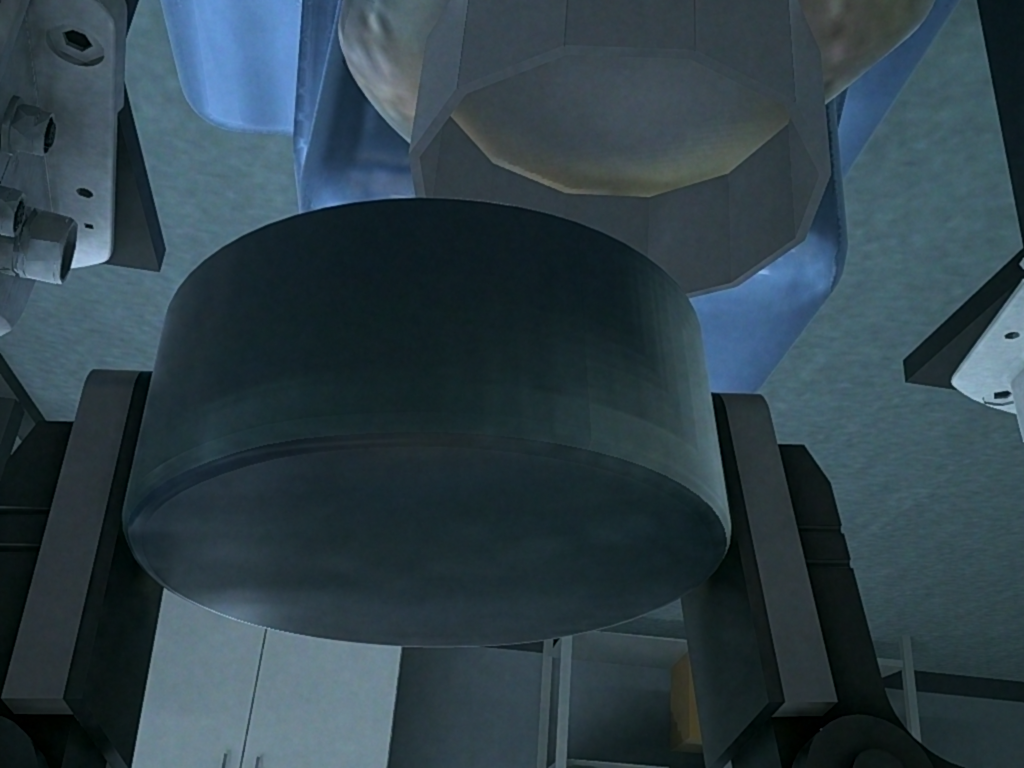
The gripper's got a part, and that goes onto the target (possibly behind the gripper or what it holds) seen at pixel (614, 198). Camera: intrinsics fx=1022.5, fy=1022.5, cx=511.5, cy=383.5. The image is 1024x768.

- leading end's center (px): (438, 368)
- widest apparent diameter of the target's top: 415 px
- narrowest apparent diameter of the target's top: 263 px
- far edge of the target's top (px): (594, 307)
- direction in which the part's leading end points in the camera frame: [-0.02, -0.87, 0.50]
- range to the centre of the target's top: 13.9 cm
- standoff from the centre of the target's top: 29.9 mm
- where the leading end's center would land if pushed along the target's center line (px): (463, 165)
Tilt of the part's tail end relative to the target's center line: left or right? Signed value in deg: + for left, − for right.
-5
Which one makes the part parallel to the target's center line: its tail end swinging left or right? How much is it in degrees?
5 degrees left
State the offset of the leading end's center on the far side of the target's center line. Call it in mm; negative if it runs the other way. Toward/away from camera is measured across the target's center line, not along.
-4.5
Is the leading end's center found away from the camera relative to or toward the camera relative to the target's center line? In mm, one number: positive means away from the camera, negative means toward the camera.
-4.5
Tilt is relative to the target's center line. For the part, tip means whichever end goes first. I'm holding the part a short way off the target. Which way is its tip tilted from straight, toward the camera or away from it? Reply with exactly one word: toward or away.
away
